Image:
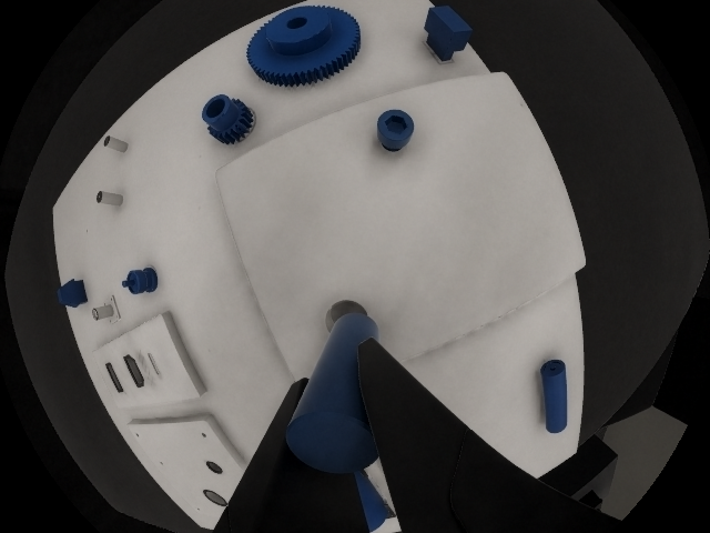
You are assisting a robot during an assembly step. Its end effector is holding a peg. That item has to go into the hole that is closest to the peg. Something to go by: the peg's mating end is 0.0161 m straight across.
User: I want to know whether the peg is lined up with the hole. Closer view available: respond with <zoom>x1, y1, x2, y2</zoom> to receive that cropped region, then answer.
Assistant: <zoom>280, 240, 490, 450</zoom>
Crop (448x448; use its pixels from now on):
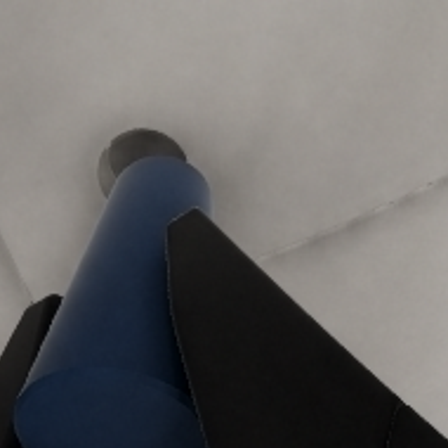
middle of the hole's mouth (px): [143, 174]
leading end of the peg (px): [161, 202]
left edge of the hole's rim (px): [98, 163]
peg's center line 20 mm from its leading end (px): [148, 264]
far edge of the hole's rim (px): [133, 216]
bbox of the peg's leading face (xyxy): [111, 154, 212, 246]
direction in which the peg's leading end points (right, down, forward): [0.08, -0.13, 0.99]
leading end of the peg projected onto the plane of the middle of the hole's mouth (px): [165, 178]

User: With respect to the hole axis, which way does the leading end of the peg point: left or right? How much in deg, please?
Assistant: 1° right

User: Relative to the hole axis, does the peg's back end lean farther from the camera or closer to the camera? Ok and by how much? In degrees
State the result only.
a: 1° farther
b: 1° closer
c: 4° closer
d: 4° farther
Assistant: d

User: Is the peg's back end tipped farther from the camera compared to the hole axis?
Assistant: yes

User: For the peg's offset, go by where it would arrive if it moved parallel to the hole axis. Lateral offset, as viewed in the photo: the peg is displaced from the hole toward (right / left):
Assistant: Right

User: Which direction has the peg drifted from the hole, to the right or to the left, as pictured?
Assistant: It has drifted to the right.
